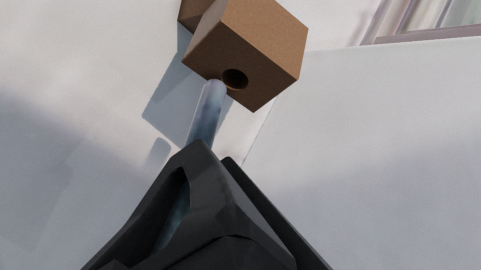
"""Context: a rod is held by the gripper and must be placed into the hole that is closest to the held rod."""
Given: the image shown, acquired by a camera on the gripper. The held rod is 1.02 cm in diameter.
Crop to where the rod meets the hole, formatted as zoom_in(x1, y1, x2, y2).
zoom_in(170, 40, 270, 140)
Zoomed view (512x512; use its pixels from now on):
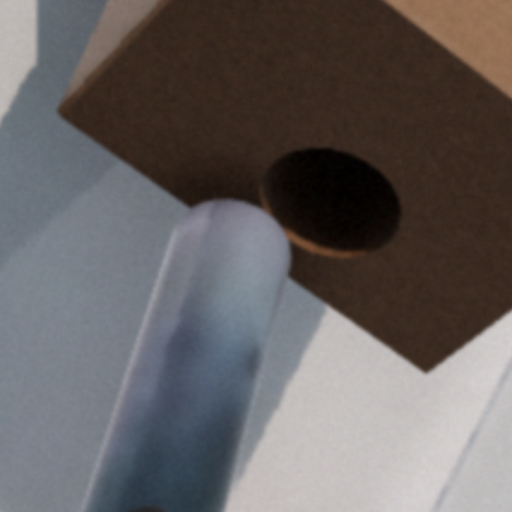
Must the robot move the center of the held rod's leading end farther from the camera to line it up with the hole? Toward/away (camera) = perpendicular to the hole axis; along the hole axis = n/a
No
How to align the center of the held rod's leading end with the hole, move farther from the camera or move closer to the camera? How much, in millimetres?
Closer, 5.7 mm
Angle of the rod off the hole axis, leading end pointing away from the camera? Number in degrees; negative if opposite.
6
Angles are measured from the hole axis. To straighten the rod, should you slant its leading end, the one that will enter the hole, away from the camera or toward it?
toward
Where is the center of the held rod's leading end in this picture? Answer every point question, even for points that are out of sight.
[233, 242]
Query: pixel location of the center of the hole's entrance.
[330, 204]
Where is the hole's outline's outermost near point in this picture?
[349, 153]
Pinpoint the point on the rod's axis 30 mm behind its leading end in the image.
[161, 484]
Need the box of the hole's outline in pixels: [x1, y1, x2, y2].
[260, 147, 401, 257]
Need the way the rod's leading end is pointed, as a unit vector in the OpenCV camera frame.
[0.14, -0.69, 0.71]
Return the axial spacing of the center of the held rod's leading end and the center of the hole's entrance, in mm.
2.4 mm
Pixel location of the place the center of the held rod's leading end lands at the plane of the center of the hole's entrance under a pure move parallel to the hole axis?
[240, 223]
